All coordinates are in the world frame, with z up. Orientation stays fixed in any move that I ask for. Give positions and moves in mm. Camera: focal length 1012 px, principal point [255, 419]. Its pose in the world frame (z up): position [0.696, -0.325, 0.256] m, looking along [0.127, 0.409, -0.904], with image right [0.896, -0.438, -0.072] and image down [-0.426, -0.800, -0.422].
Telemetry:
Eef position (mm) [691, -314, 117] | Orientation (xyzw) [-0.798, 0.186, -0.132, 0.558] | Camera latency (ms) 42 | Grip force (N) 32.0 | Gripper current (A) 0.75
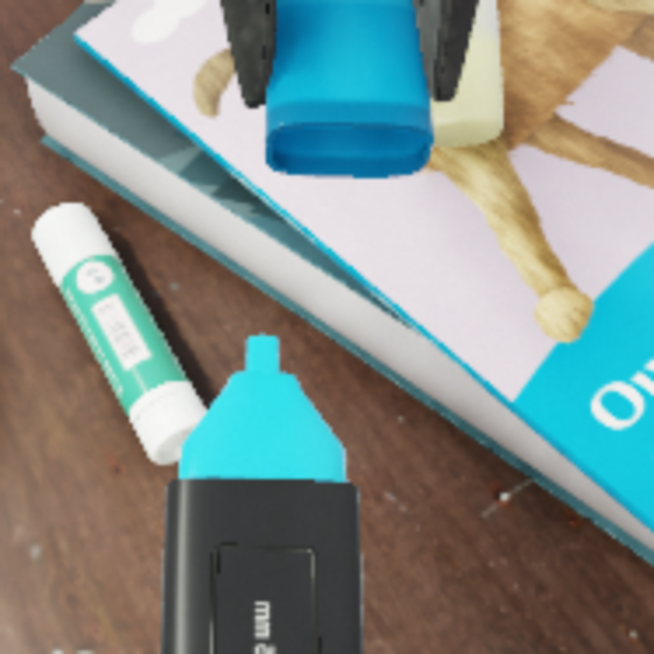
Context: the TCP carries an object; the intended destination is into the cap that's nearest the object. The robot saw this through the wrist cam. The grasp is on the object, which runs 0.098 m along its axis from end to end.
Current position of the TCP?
[691, -314, 117]
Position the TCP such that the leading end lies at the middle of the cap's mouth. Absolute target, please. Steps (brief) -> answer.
Now at [691, -314, 117]
Move by [26, 22, 3]
x: 691 + 26 = 717
y: -314 + 22 = -292
z: 117 + 3 = 120
Answer: [717, -292, 120]
